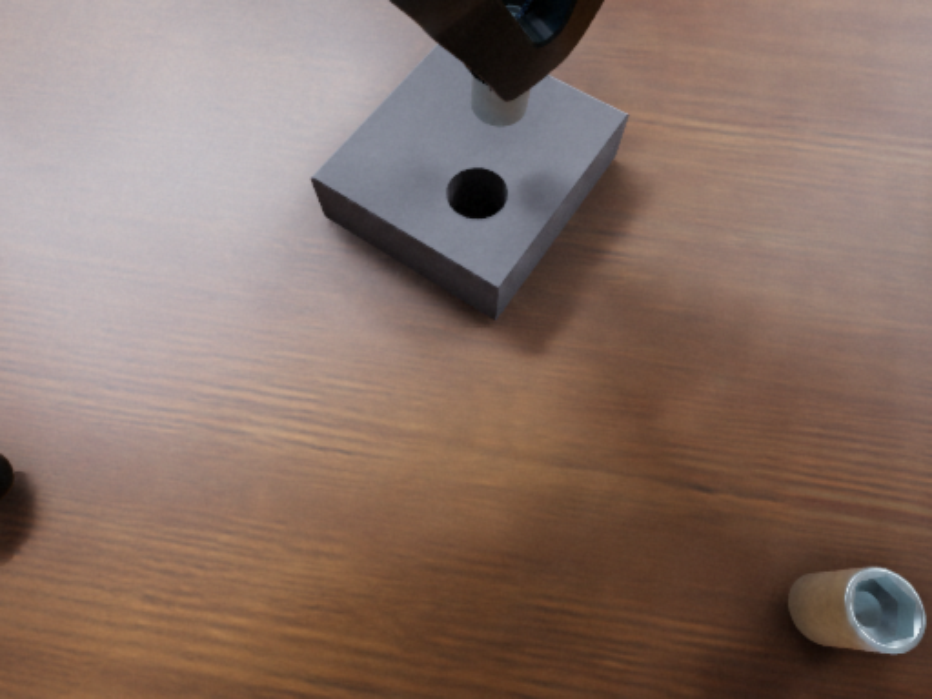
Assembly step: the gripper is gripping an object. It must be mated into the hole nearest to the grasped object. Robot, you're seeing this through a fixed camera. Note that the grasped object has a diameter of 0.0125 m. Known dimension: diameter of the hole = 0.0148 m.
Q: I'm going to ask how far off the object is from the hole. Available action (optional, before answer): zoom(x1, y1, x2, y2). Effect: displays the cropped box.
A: zoom(400, 40, 620, 260)
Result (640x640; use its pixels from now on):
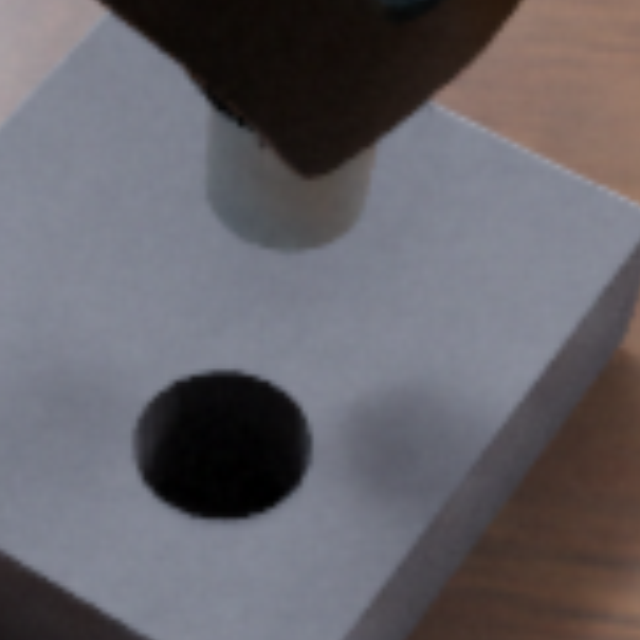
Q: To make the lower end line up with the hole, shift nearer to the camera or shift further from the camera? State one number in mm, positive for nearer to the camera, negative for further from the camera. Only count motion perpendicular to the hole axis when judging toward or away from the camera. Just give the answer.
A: 11.3
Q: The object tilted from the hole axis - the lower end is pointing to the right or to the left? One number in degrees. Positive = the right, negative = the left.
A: -3
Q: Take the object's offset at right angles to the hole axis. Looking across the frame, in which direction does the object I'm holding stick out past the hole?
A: To the right.
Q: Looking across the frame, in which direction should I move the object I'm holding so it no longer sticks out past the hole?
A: To the left.
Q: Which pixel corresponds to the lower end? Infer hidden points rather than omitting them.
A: (285, 189)
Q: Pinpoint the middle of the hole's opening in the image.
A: (222, 444)
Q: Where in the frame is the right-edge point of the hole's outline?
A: (312, 447)
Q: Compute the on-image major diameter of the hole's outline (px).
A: 179 px
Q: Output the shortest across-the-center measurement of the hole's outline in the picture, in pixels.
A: 148 px
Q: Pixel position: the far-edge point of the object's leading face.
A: (287, 124)
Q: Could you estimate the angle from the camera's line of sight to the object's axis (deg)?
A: 42°
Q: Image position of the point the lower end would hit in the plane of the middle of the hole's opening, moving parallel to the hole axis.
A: (276, 335)
